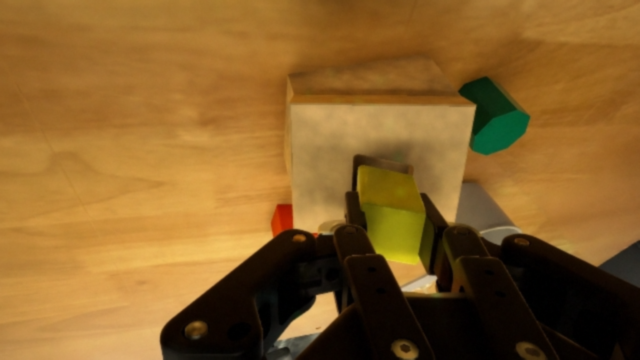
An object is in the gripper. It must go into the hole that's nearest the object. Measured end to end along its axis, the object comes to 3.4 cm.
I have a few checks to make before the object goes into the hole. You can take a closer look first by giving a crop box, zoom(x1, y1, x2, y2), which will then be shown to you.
zoom(310, 110, 450, 250)
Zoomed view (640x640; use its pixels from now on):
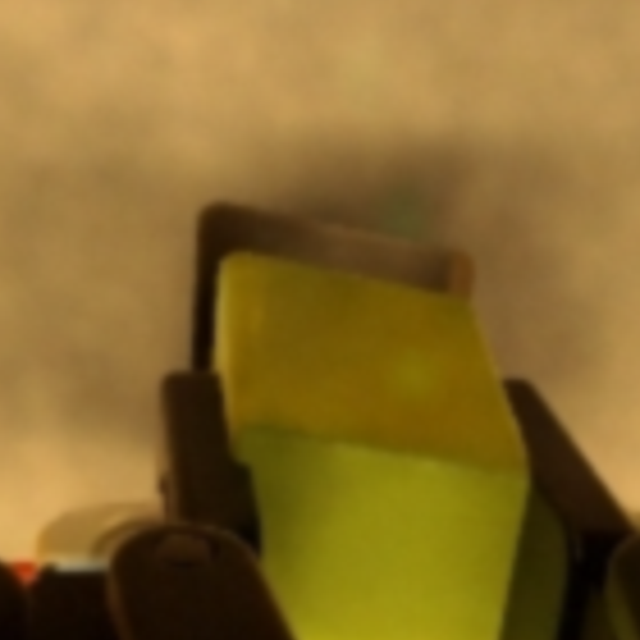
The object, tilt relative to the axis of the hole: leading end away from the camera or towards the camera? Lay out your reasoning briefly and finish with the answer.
Leading end at (336, 382)
30 mm back along its center line: (370, 547)
If it were straight, that would be at (376, 521)
The difference has a component of 24.3 px away from the camera
At about 8.92 px/mm, that's 24.3 / 8.92 = 2.7 mm
Its tail end leans asin(2.7 / 30) = 5° that way, so its leading end points towards the camera
Answer: towards
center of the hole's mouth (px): (327, 353)
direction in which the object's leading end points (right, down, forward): [0.05, -0.50, 0.87]
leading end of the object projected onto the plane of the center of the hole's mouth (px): (327, 351)
